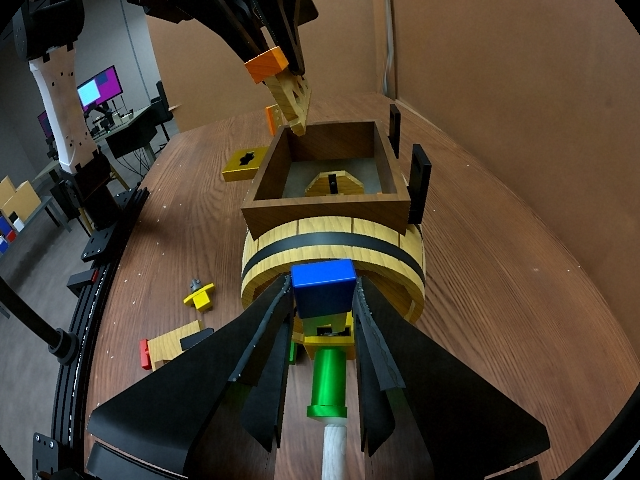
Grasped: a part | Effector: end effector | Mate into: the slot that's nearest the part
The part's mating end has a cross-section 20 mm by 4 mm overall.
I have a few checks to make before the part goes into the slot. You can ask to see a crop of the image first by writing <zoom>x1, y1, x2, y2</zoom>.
<zoom>250, 250, 380, 380</zoom>
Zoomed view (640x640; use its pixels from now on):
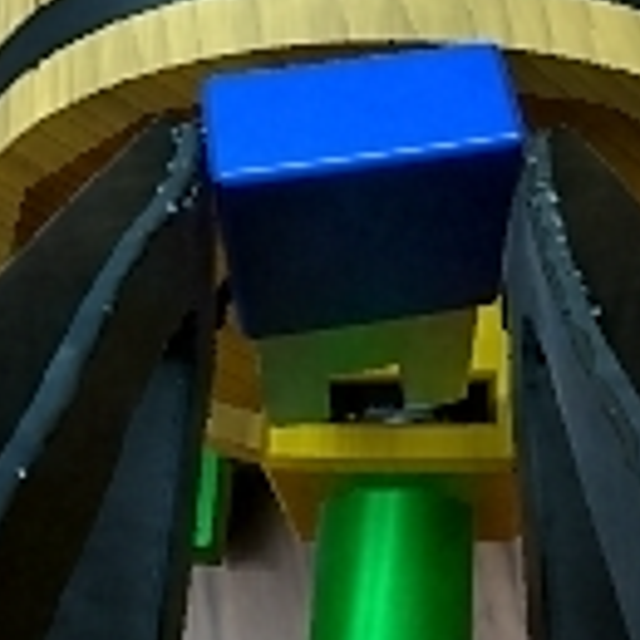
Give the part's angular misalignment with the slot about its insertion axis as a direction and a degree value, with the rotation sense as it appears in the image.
anticlockwise 12.0 deg
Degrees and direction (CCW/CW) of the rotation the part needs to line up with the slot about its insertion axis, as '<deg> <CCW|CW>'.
12.0 CW
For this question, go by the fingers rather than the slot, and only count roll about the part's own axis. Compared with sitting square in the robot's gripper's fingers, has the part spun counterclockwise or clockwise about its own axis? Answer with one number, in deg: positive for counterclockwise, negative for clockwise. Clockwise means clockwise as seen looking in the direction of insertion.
+10.8
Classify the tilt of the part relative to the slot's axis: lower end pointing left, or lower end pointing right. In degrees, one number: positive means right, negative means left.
-5.2
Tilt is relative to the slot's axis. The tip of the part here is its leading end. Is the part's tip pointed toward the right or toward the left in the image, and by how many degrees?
Toward the left, 5.2°
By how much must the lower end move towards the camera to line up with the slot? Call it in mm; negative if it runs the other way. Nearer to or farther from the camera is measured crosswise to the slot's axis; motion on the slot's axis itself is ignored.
-3.0
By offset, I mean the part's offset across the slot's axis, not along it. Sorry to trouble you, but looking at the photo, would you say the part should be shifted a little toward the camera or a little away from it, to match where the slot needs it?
away
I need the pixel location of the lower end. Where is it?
[365, 407]
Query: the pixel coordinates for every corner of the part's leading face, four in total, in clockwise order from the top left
[271, 407], [454, 380], [459, 406], [274, 433]
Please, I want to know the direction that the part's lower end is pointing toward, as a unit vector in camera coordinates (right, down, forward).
[0.02, 0.70, 0.71]
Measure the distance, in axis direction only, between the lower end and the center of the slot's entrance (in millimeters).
5.8 mm
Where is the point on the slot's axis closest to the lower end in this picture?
[387, 376]
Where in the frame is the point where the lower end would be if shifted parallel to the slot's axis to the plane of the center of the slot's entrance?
[370, 429]
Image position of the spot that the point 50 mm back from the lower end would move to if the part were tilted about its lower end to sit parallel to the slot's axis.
[297, 120]
